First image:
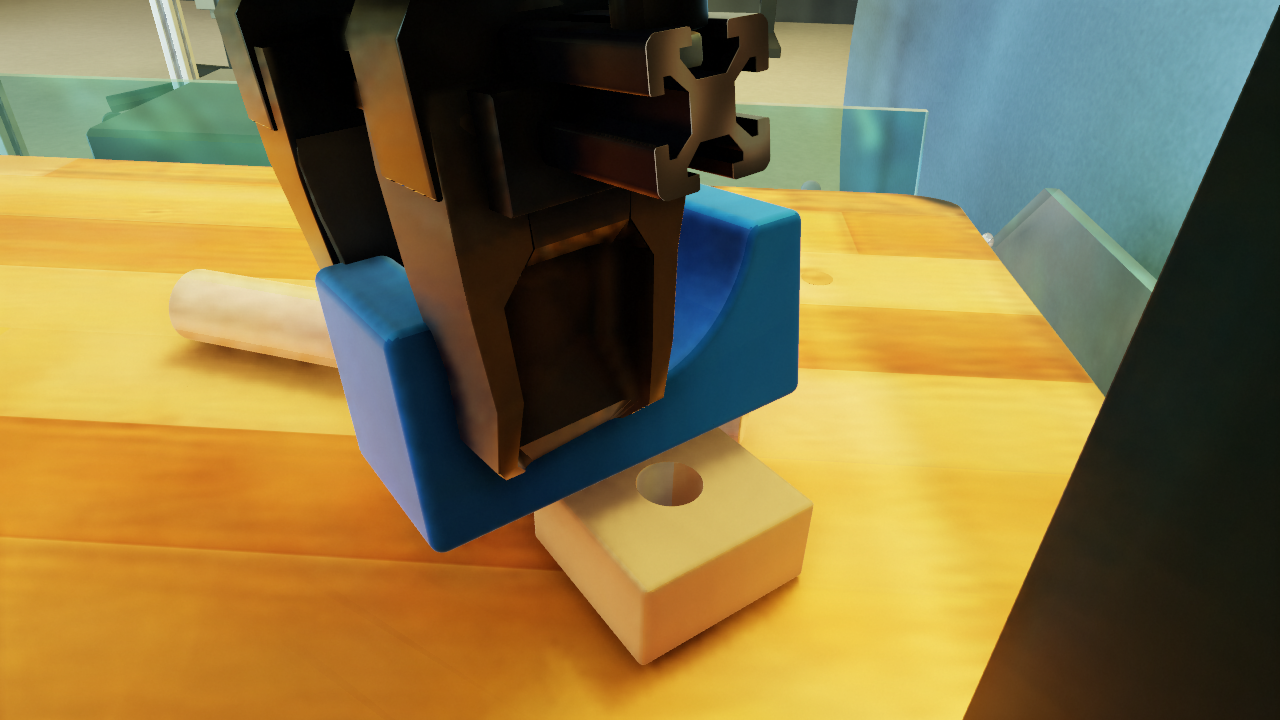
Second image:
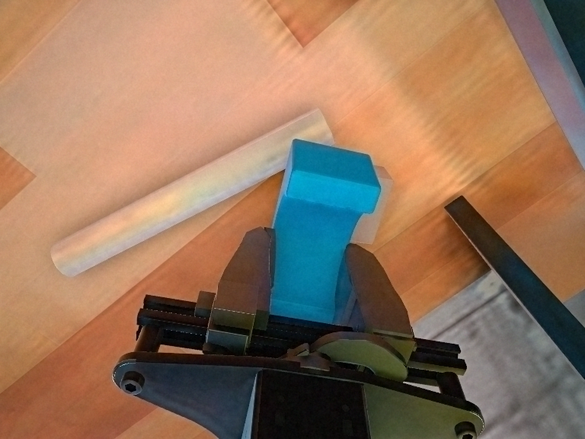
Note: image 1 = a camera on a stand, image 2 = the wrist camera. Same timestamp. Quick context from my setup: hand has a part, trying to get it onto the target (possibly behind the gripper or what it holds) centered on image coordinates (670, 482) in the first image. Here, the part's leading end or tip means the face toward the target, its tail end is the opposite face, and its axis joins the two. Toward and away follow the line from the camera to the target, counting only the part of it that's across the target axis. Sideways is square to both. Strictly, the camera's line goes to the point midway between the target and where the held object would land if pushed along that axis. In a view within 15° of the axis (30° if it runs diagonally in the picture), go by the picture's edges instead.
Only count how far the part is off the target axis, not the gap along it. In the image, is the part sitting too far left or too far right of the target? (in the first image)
Left

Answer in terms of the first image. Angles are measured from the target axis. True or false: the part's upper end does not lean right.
true

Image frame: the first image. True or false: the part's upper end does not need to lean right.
false

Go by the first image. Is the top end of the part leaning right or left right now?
Left

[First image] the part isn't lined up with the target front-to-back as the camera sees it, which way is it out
back, away from the camera

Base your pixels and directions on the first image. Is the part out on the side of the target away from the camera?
Yes

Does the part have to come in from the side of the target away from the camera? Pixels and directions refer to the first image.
Yes

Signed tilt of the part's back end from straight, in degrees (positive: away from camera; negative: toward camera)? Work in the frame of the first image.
+5°

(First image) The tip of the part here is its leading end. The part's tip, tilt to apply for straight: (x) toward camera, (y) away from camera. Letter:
y
